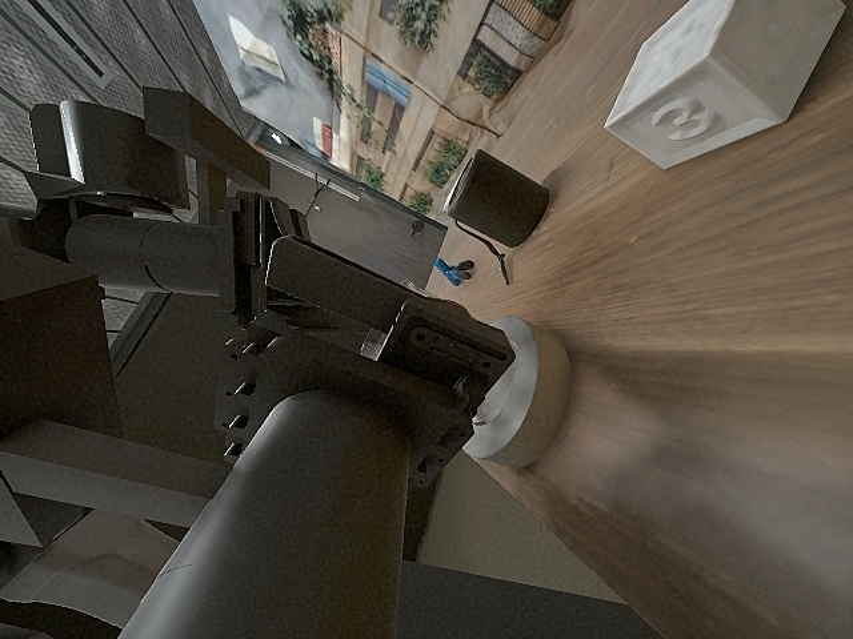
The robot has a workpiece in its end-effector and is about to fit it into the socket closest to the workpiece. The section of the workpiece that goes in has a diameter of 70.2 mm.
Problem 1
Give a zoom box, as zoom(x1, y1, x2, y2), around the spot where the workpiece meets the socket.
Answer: zoom(380, 270, 620, 510)
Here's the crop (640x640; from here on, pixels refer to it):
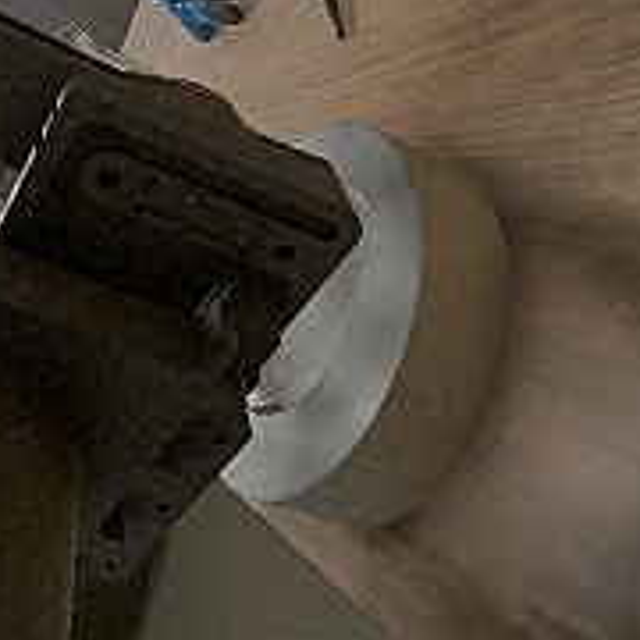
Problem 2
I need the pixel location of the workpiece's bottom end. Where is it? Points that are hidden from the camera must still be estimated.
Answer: (302, 296)
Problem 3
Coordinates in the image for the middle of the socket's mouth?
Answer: (283, 293)
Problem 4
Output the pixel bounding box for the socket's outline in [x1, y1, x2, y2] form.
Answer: [224, 184, 359, 415]
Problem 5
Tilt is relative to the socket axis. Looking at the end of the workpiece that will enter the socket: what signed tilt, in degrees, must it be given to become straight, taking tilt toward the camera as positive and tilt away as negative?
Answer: -10°
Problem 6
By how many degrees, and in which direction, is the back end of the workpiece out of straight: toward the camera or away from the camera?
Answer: 10°, away from the camera
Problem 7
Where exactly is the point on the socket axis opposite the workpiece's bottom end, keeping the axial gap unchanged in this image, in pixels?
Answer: (264, 286)
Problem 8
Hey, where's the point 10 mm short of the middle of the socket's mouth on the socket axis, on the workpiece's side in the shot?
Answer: (257, 283)
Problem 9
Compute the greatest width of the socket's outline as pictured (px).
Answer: 238
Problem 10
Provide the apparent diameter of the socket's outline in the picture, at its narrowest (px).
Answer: 121
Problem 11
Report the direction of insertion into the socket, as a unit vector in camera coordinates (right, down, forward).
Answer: [0.90, 0.38, 0.20]
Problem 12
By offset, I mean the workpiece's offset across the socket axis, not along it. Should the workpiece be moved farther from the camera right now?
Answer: Yes
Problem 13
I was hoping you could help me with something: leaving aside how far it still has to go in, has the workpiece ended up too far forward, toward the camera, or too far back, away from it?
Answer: forward
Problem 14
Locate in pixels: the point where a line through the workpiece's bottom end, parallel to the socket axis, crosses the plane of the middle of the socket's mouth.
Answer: (324, 304)
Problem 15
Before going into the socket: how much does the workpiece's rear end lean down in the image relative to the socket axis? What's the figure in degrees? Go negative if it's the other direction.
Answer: -8
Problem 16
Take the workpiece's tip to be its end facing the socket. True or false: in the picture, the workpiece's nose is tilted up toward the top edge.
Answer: False
